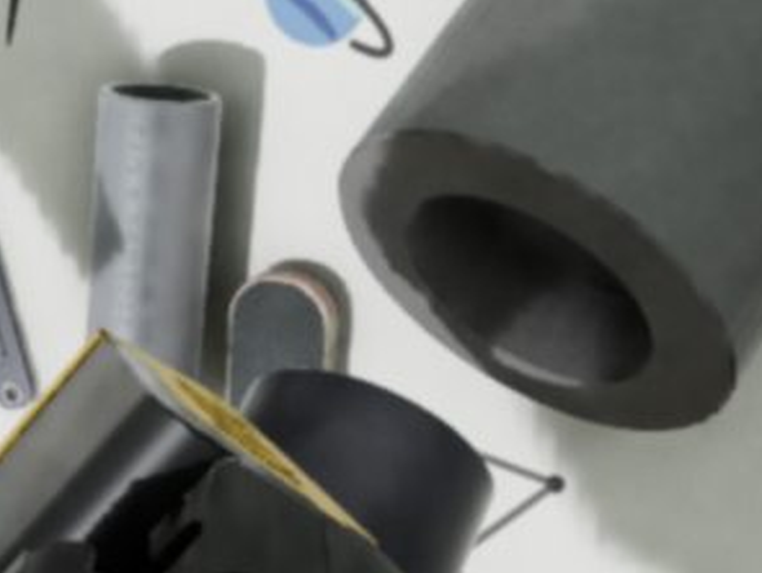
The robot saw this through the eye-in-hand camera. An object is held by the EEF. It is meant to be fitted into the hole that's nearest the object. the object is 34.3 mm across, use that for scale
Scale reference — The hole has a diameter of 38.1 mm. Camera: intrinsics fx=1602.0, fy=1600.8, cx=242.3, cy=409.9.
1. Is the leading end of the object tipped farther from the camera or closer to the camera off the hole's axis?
Farther

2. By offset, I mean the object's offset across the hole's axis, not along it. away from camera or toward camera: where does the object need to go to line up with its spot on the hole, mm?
away from camera, 1.4 mm

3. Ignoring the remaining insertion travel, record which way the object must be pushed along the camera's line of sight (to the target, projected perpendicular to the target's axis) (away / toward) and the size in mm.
Away, 1.4 mm

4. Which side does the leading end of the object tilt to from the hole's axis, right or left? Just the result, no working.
Left

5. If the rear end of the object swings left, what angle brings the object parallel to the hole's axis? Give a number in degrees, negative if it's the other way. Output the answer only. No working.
8
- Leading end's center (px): (370, 444)
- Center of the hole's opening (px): (524, 292)
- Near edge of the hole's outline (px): (566, 234)
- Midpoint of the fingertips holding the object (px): (294, 524)
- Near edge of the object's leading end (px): (401, 393)
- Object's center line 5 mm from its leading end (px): (355, 476)
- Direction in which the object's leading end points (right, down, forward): [0.42, -0.81, 0.40]
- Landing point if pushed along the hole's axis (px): (492, 266)
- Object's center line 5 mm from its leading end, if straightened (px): (349, 475)
